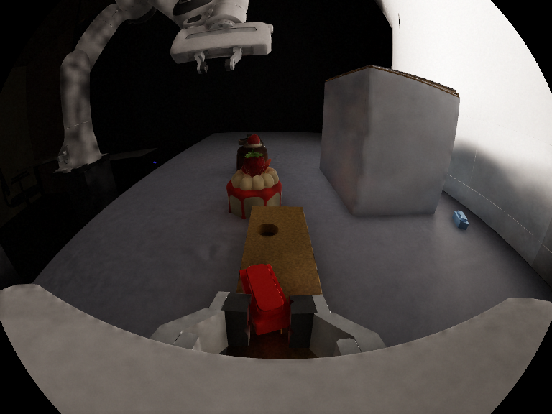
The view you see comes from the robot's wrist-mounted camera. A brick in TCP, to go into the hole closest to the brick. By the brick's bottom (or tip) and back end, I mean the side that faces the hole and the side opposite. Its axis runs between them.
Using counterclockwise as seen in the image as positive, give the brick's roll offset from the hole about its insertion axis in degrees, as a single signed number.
19
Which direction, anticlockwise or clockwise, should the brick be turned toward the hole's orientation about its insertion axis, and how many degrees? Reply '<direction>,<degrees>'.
clockwise,19
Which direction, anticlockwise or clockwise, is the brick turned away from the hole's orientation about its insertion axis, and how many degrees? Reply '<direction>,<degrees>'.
anticlockwise,19
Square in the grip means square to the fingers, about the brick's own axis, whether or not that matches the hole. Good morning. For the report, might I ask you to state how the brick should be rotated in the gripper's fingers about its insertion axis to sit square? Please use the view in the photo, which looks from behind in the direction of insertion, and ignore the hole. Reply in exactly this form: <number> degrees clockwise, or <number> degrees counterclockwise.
20 degrees clockwise
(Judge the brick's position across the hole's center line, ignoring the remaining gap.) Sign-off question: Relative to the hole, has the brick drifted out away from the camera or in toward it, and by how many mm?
In toward the camera, 3.9 mm
